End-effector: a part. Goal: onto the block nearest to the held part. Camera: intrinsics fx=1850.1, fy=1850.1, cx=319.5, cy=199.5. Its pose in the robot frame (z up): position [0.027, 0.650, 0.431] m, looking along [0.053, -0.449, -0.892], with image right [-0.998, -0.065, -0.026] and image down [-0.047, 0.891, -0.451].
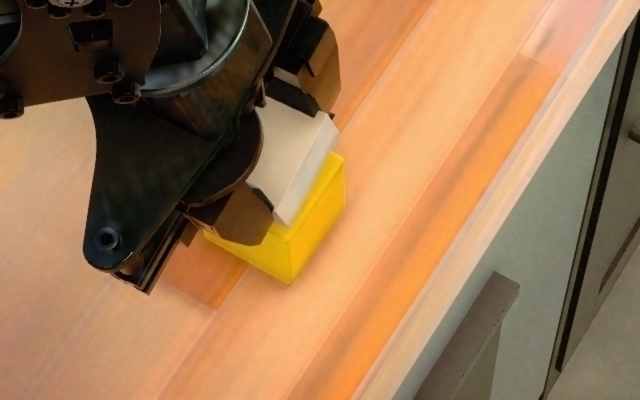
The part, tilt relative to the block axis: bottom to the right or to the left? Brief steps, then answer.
Bottom at (267, 159)
10 mm back along its center line: (257, 147)
If it were straight, that would be at (265, 141)
The difference has a component of 8.5 px to the left
At about 3.88 px/mm, that's 8.5 / 3.88 = 2.2 mm
Its top leans asin(2.2 / 10) = 13° that way, so its bottom points to the right
=> right

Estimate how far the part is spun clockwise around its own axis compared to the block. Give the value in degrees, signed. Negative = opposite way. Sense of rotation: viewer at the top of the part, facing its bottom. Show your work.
Across its bottom, its midline runs from (242, 207) to (292, 112)
Matched to the block, that would run from (240, 206) to (295, 113)
So it's rolled about 3° anticlockwise
=> -3

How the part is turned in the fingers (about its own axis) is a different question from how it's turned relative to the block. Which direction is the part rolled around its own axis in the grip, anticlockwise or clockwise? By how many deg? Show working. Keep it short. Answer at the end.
Across its bottom, its midline runs from (242, 207) to (292, 112)
Square in the fingers, that would run from (241, 207) to (294, 113)
So it's rolled about 2° anticlockwise
=> anticlockwise, 2°

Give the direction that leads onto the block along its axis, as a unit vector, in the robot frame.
[0.00, 0.00, -1.00]

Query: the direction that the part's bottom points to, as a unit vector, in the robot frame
[-0.19, -0.16, -0.97]

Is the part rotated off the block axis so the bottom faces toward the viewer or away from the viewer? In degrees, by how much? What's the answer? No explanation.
away, 7°

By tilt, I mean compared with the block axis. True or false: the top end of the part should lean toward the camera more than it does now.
False
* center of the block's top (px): (269, 173)
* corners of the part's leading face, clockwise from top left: (246, 92), (340, 132), (289, 229), (196, 186)
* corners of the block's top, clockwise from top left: (253, 107), (346, 157), (287, 242), (192, 190)
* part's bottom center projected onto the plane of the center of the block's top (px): (269, 175)
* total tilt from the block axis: 15°
